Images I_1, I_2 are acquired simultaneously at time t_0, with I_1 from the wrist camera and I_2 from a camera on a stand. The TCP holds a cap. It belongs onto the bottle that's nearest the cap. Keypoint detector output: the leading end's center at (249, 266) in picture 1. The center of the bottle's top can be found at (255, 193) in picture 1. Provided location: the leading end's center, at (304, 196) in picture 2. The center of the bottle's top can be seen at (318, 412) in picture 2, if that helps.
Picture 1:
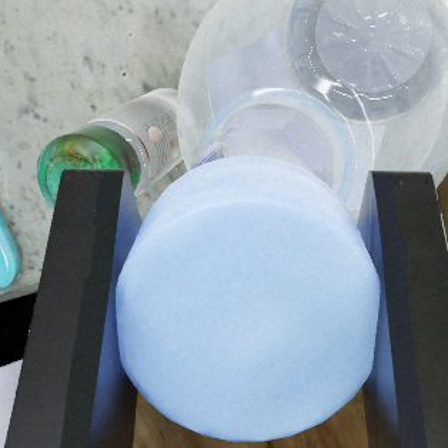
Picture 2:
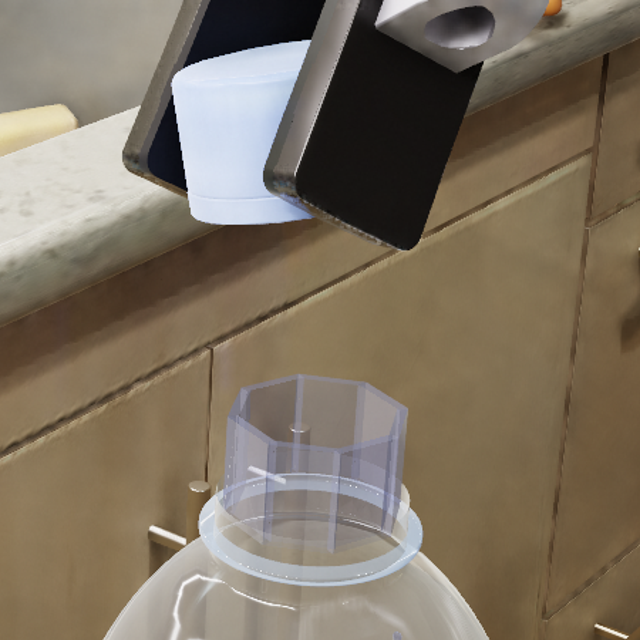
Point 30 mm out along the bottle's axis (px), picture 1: (201, 266)
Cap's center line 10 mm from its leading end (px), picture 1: (249, 296)
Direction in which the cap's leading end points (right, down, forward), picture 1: [-0.02, -0.29, 0.96]
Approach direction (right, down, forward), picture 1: [0.23, -0.37, 0.90]
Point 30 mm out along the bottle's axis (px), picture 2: (332, 202)
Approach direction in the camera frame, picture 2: [-0.07, 0.91, 0.40]
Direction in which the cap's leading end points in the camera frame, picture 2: [0.15, 0.96, 0.25]
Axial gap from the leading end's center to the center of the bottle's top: 28.7 mm
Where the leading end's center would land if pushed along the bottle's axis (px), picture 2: (292, 394)
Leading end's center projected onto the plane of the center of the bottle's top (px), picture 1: (290, 195)

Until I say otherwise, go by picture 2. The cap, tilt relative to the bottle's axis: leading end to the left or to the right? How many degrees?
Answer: 12 degrees right

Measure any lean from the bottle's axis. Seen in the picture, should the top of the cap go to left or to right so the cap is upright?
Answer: right

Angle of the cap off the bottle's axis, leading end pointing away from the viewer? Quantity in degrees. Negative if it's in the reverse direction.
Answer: -9

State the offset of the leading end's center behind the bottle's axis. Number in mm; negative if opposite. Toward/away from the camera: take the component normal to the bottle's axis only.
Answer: 5.0

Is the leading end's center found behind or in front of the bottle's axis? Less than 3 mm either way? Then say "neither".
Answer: Behind

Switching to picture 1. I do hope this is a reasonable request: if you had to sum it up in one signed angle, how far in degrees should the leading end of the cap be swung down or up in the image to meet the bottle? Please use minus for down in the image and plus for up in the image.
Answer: +5°

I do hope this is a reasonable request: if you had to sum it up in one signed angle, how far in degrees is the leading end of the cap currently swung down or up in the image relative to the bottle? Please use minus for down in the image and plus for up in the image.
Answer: -5°
